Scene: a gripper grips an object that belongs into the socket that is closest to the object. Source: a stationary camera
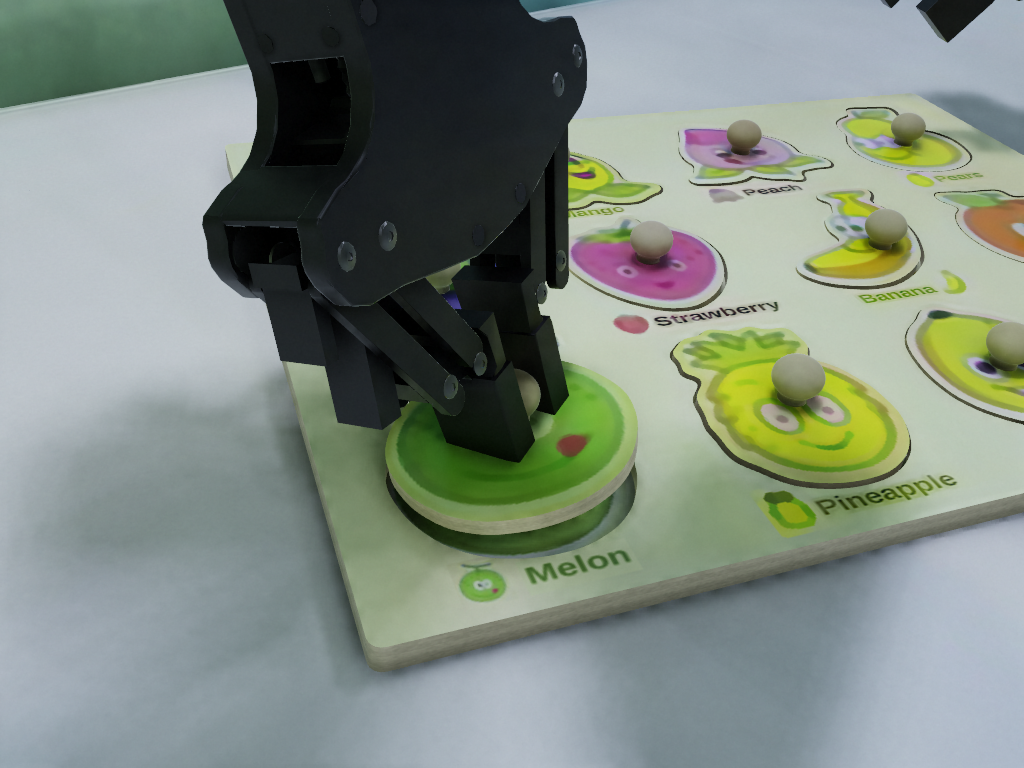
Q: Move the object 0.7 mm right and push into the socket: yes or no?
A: No. Tilt the object's back end 10° right and 2° away from the camera, pivoting on its bottom. Then make that move, and guide it straight in.
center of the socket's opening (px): (502, 451)
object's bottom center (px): (501, 427)
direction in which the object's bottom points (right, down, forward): [0.10, 0.77, 0.63]
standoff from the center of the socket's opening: 6.6 mm
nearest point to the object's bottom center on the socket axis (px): (504, 429)
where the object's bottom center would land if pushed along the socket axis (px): (499, 450)
